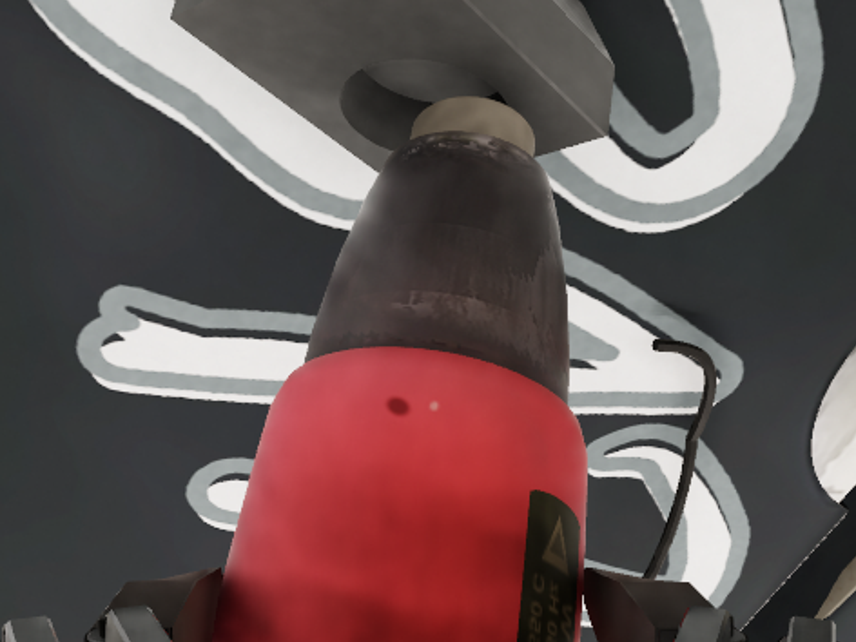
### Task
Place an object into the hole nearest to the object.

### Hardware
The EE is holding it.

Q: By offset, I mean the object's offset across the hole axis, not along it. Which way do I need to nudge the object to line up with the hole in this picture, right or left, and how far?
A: Left, 14 mm

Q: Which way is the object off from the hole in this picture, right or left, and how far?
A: Right, 14 mm

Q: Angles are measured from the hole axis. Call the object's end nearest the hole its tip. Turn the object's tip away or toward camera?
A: toward

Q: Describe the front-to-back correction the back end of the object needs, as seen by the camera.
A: Leaning away from the camera

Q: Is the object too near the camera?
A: Yes

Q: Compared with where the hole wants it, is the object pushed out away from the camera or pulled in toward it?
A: Pulled in
